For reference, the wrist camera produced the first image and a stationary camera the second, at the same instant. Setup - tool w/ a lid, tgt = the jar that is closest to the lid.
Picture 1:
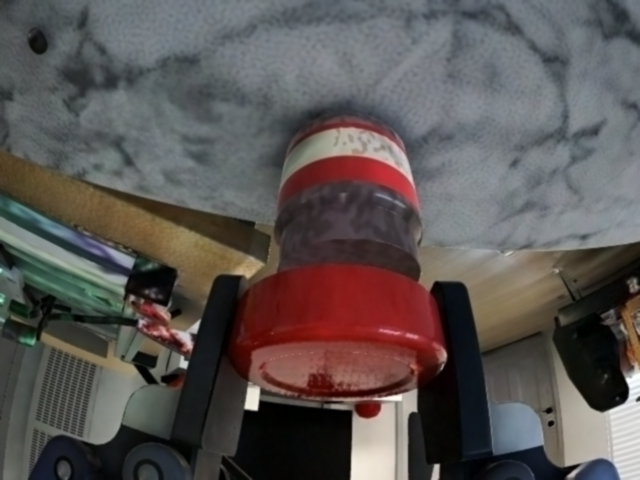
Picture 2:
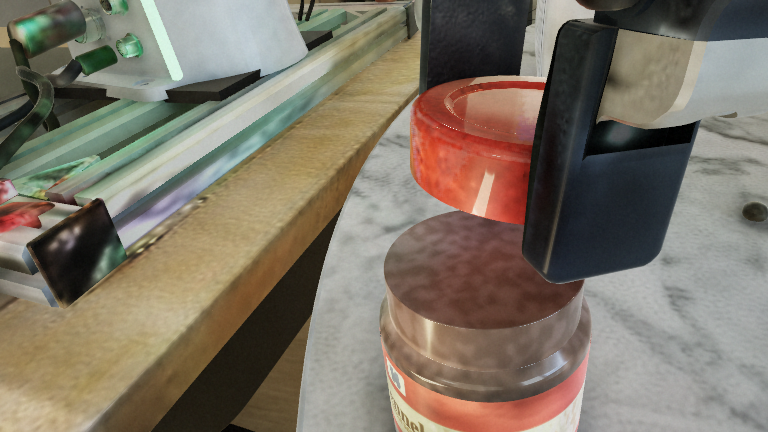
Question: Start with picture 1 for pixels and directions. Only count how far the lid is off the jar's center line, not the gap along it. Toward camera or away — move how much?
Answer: 10.6 mm away from the camera.
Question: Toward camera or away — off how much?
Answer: 10.6 mm toward the camera.
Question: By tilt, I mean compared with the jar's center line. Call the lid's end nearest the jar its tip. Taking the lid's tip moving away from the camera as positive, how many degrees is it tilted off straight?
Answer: 6.7°
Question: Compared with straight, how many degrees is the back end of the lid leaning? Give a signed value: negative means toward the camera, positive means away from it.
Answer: -6.7°
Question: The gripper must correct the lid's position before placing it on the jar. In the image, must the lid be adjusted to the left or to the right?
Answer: To the right
